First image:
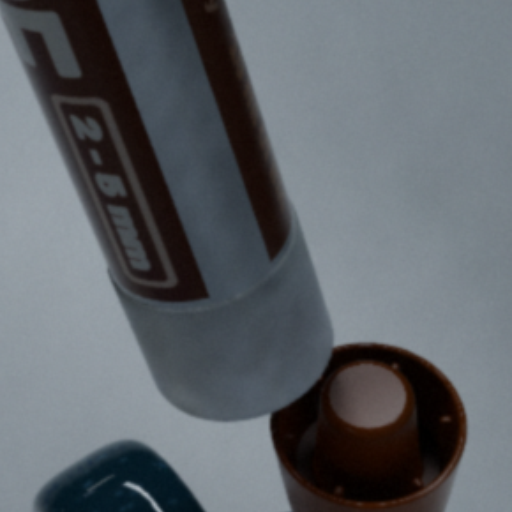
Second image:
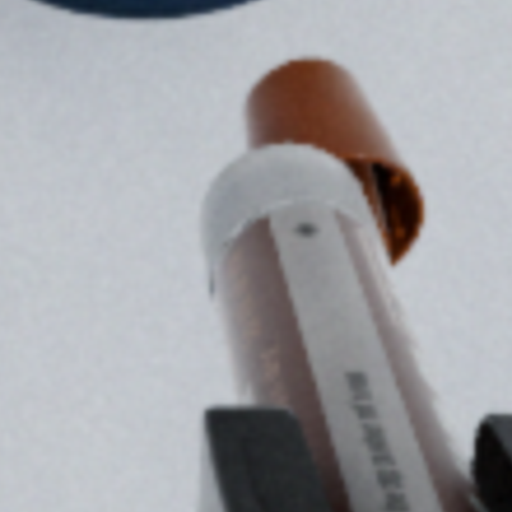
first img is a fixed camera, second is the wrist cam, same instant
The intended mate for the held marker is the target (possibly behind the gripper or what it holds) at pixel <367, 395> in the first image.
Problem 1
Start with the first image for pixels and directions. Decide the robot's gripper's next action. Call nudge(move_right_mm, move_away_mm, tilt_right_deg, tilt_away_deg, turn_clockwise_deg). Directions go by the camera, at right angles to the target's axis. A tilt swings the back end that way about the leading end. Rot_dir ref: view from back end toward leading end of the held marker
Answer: nudge(11.6, -3.3, 10, -11, 0)
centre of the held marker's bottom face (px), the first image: (241, 351)
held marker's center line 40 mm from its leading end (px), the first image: (126, 44)
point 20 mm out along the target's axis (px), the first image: (368, 285)
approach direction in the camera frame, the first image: [0.25, 0.53, 0.81]
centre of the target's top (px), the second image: (351, 254)
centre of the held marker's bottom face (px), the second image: (282, 221)
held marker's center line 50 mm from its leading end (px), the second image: (350, 445)
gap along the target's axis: 4 mm
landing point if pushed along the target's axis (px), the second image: (276, 200)
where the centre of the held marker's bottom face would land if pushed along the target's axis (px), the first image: (243, 371)
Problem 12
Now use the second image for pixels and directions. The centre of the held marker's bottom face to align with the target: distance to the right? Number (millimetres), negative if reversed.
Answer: 6
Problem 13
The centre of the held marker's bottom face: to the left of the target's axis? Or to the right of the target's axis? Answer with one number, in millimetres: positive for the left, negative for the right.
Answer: 6
